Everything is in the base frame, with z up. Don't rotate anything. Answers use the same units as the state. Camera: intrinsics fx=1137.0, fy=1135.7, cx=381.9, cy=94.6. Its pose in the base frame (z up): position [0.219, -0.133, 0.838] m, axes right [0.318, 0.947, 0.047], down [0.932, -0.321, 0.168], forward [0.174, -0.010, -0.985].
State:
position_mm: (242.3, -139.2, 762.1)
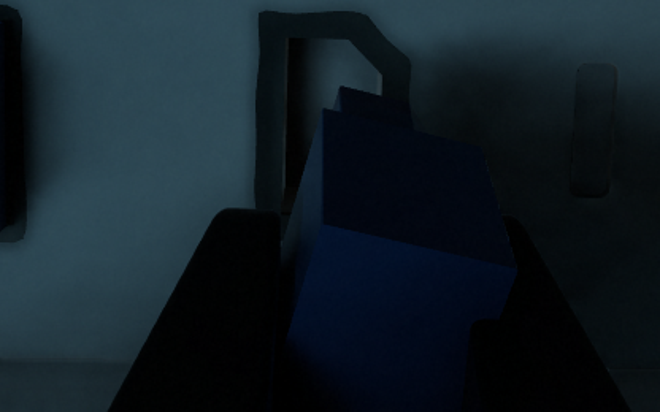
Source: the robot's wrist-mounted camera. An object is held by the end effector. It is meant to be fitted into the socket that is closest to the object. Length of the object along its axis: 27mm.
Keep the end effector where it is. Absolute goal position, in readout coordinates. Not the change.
(242.3, -139.2, 762.1)
